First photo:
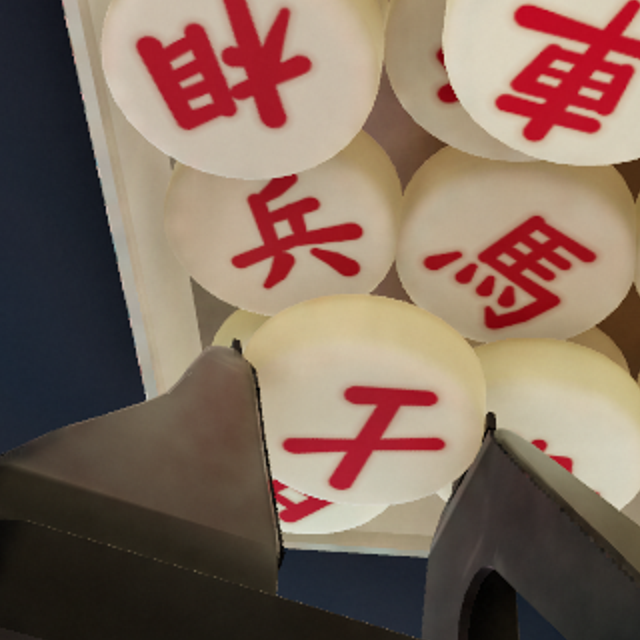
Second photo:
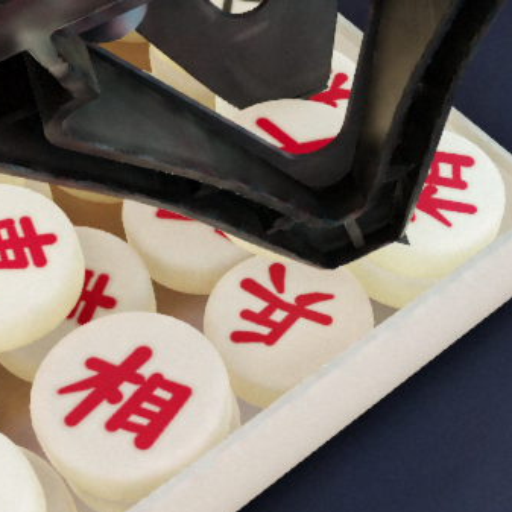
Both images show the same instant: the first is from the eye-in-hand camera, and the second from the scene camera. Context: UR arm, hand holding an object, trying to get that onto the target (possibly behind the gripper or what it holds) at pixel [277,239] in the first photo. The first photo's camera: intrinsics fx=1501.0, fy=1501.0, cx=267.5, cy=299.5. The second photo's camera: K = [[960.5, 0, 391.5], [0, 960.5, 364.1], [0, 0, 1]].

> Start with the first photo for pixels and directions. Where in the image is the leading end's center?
[362, 372]
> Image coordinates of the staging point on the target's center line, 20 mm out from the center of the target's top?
[248, 369]
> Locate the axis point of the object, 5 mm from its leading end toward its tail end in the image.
[359, 406]
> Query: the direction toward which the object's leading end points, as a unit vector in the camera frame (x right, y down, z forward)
[0.13, -0.71, 0.69]
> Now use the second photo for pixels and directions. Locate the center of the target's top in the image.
[289, 313]
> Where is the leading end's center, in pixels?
[294, 199]
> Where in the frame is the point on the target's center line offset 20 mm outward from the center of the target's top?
[289, 233]
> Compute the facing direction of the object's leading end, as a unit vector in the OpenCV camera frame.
[-0.10, 0.53, 0.84]
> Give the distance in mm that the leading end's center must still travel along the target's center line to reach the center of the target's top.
11 mm
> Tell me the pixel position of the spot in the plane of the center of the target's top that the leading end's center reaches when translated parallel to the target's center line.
[294, 241]
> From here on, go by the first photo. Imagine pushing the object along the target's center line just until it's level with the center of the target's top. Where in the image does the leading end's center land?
[372, 305]
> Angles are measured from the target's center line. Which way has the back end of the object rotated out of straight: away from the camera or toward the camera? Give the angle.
Away from the camera, 2°
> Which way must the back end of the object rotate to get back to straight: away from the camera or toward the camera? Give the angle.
Toward the camera, 2°
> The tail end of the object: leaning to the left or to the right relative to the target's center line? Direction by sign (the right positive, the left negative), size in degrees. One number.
+1
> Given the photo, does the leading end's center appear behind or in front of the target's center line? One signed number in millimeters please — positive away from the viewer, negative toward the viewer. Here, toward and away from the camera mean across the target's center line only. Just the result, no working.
+7
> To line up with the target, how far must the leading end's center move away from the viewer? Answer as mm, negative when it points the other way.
-7
